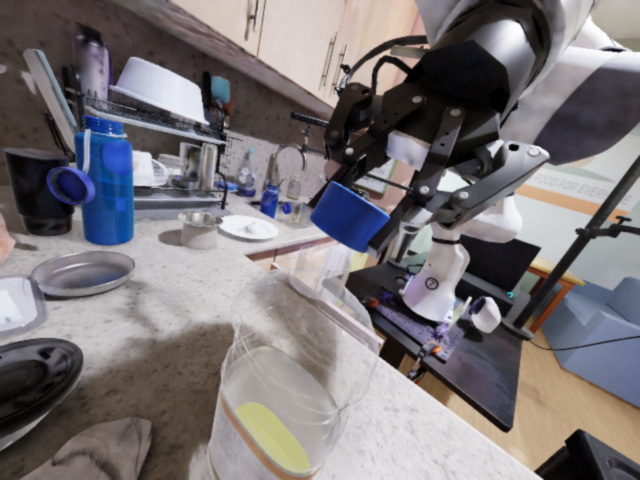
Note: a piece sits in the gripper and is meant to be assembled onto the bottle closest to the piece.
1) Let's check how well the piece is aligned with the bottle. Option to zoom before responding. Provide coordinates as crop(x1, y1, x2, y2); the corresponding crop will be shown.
crop(280, 150, 430, 300)
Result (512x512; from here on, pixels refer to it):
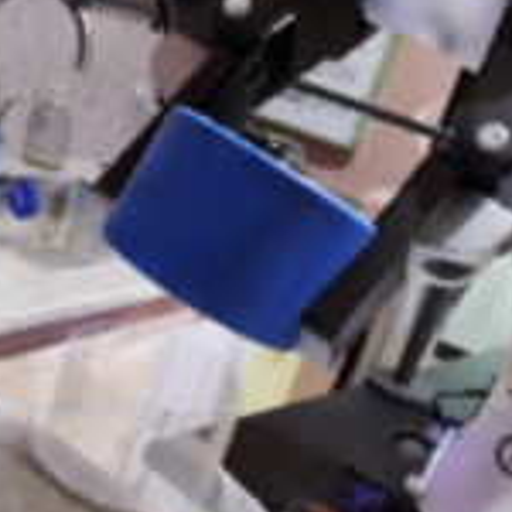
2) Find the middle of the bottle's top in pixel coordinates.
(156, 363)
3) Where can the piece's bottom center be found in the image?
(196, 290)
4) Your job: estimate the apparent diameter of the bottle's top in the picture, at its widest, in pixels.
186 px
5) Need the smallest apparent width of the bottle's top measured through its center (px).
75 px
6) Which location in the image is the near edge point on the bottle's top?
(142, 404)
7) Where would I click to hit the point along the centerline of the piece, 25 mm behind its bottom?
(271, 172)
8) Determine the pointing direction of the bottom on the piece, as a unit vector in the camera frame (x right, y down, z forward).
[-0.52, 0.83, 0.21]
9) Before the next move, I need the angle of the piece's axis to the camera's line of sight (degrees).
81°
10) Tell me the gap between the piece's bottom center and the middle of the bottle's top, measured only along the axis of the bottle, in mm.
17 mm
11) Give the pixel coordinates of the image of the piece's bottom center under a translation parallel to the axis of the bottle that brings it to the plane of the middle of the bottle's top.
(170, 371)
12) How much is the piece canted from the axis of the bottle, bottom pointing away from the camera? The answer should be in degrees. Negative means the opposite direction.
-8
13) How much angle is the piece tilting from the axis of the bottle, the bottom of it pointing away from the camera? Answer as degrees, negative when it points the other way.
-8
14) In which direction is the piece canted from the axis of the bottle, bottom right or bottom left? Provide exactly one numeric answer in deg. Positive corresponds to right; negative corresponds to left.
-15
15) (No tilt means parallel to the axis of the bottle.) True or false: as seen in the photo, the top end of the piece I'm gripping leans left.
False
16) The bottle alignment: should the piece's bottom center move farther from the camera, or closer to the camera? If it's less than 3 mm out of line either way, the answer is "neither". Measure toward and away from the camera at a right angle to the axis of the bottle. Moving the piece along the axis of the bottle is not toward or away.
neither
